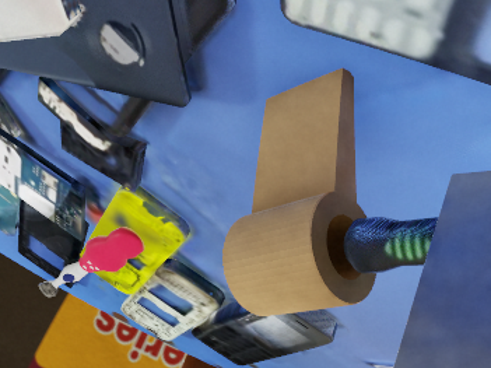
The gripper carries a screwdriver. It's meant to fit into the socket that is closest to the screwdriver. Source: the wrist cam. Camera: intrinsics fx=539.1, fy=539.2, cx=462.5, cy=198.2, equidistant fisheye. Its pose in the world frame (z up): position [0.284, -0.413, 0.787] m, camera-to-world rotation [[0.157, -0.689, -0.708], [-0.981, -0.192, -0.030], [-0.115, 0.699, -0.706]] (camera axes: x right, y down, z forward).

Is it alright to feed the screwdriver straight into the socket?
No. Swing the screwdriver's tail end 7° up in the image, pivoting on its leading end. Then slide it straight in.
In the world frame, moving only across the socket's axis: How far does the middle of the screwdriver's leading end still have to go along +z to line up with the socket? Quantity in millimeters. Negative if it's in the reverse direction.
0.2
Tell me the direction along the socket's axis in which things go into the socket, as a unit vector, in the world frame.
[-0.54, 0.84, 0.00]
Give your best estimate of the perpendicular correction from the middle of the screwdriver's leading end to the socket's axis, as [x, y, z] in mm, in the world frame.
[0.4, 0.3, 0.2]
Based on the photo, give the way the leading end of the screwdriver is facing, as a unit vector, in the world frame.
[-0.46, 0.88, -0.08]
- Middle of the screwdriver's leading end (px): [354, 246]
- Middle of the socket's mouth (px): [346, 247]
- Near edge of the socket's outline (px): [327, 251]
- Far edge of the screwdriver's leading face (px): [366, 243]
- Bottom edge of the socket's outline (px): [353, 279]
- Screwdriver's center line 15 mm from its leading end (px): [399, 243]
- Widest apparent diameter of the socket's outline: 66 px
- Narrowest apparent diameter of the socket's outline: 37 px
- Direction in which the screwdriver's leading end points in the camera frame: [-0.93, 0.09, 0.36]
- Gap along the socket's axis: 2.2 mm
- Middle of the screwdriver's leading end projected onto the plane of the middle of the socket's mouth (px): [347, 247]
